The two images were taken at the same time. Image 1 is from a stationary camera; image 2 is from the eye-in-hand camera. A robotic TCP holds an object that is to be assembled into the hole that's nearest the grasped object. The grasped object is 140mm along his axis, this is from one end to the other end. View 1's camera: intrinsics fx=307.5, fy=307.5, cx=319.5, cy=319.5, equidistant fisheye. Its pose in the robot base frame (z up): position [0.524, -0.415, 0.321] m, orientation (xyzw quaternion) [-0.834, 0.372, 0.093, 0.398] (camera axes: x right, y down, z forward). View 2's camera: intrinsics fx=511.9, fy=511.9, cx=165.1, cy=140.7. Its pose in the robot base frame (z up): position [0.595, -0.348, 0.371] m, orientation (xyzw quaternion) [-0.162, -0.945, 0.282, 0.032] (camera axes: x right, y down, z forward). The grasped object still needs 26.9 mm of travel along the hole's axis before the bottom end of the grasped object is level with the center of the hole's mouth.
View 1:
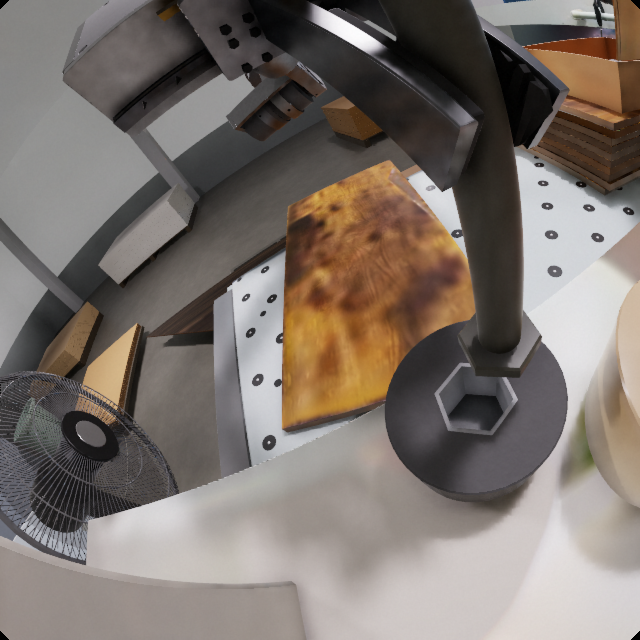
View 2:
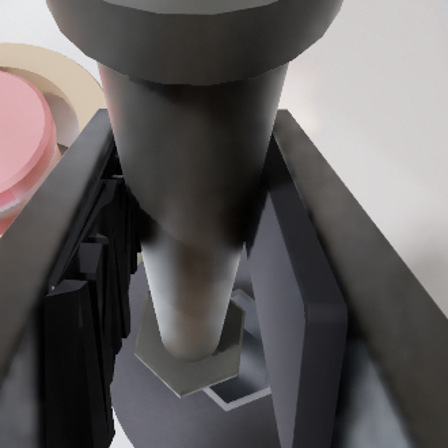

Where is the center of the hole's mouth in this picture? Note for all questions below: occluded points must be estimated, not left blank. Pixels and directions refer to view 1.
(475,396)

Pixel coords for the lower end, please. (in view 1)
(499,344)

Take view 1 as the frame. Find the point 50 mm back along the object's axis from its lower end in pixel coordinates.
(493,245)

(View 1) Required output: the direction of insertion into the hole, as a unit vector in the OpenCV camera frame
[0.45, 0.59, 0.67]

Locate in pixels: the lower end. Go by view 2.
(190,335)

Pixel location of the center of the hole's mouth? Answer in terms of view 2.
(233,346)

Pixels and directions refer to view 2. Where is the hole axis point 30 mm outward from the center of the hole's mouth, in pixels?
(241,325)

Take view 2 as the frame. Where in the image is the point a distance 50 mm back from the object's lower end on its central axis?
(193,286)

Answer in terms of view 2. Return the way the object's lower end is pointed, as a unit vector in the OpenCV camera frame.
[0.03, 0.53, 0.85]

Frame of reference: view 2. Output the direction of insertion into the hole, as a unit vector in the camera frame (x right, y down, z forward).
[0.03, 0.54, 0.84]

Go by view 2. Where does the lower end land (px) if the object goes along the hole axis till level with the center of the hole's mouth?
(189,353)

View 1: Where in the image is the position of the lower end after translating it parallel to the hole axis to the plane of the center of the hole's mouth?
(498,375)

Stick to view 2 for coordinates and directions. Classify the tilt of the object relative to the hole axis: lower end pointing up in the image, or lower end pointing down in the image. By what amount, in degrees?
Up, 1°

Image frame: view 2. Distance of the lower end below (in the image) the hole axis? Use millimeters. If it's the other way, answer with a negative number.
2.1

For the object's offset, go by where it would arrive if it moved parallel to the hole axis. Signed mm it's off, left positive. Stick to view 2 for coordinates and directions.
15.0 mm
